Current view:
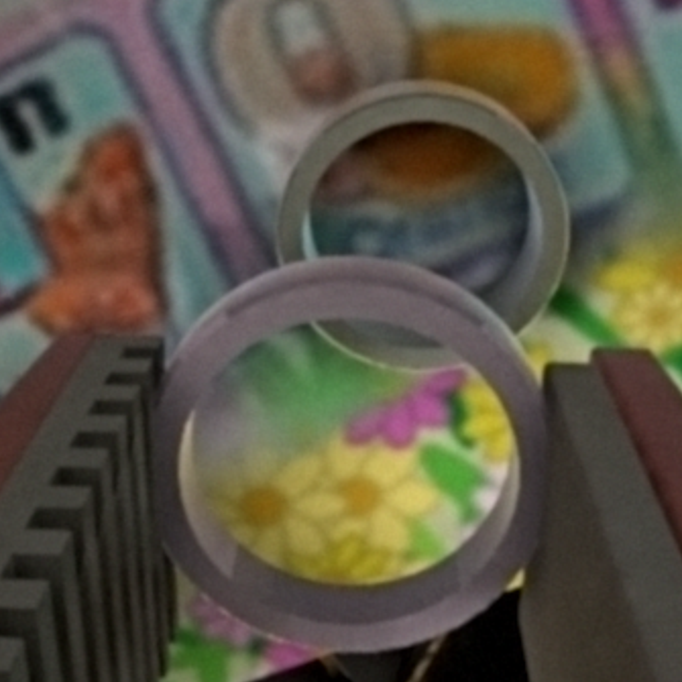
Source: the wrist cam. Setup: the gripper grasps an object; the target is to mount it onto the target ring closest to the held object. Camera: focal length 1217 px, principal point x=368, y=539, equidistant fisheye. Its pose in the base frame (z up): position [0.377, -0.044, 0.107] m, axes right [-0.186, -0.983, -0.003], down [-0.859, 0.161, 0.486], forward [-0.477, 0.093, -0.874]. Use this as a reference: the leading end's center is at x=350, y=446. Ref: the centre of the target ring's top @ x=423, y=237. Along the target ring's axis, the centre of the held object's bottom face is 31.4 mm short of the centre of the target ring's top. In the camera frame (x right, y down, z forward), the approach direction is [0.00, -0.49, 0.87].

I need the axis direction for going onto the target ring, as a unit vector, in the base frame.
[0.00, 0.00, -1.00]
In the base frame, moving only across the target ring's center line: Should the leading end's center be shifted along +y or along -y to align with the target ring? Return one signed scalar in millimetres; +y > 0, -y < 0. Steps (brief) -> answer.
Move right ≈ 5.8 mm, along [-0.14, -0.99, 0.00]
Move to the far side ≈ -4.4 mm, along [-0.99, 0.14, 0.00]
y: 5.8 × -0.99 + -4.4 × 0.14 = -6.4 mm
So: -6.4
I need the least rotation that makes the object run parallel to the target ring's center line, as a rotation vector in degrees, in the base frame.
[0, -1, 0]
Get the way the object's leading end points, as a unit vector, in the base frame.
[-0.01, 0.00, -1.00]
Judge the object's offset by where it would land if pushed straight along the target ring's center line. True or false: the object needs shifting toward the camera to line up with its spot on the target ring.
True
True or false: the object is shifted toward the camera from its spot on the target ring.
False
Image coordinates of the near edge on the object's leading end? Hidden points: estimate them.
x=338, y=253
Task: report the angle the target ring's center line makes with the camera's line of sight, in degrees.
15
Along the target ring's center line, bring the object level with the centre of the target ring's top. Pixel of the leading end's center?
x=356, y=291
